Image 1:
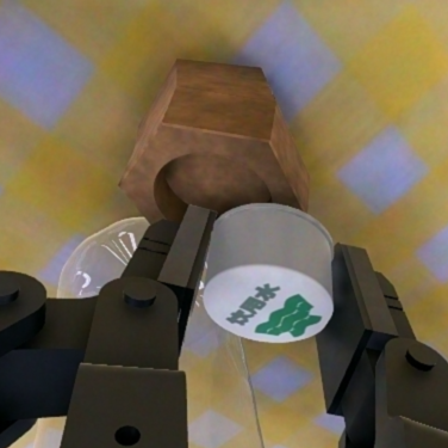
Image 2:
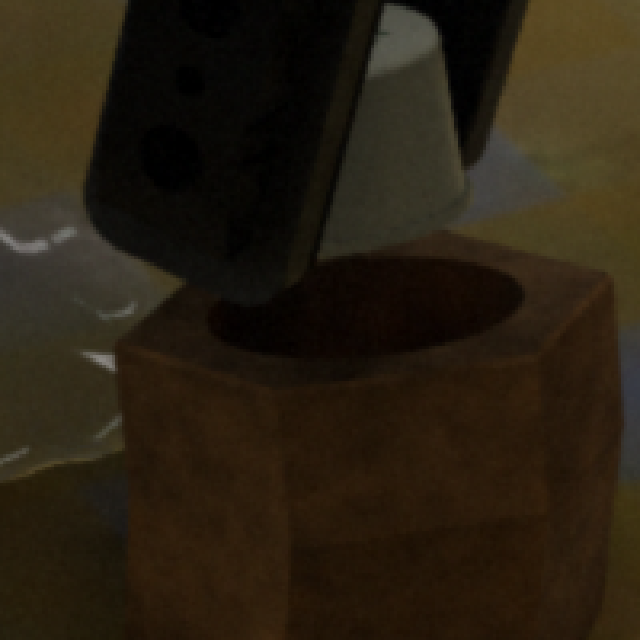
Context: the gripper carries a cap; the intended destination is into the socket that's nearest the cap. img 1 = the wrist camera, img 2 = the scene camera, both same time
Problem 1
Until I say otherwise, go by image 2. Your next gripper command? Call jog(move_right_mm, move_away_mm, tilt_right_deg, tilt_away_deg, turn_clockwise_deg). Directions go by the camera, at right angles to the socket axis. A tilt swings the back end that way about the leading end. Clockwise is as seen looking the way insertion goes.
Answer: jog(4.2, 16.7, 1, 0, 0)
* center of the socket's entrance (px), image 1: (213, 201)
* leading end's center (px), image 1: (270, 248)
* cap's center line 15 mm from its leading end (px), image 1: (264, 297)
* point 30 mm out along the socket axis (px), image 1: (190, 290)
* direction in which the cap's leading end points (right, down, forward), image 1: [0.09, -0.77, 0.63]
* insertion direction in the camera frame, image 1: [0.09, -0.76, 0.65]
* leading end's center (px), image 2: (314, 212)
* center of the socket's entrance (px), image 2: (365, 306)
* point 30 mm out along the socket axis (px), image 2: (339, 21)
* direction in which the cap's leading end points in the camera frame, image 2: [0.09, 0.94, 0.33]
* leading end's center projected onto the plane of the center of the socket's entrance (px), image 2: (328, 362)
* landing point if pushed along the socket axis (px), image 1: (276, 205)

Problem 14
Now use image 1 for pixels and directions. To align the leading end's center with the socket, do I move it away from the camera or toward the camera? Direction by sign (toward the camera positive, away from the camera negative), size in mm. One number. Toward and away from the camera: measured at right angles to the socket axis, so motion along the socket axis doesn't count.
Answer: -3.2

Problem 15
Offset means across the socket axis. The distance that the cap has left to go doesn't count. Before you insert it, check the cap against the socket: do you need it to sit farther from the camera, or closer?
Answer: Farther
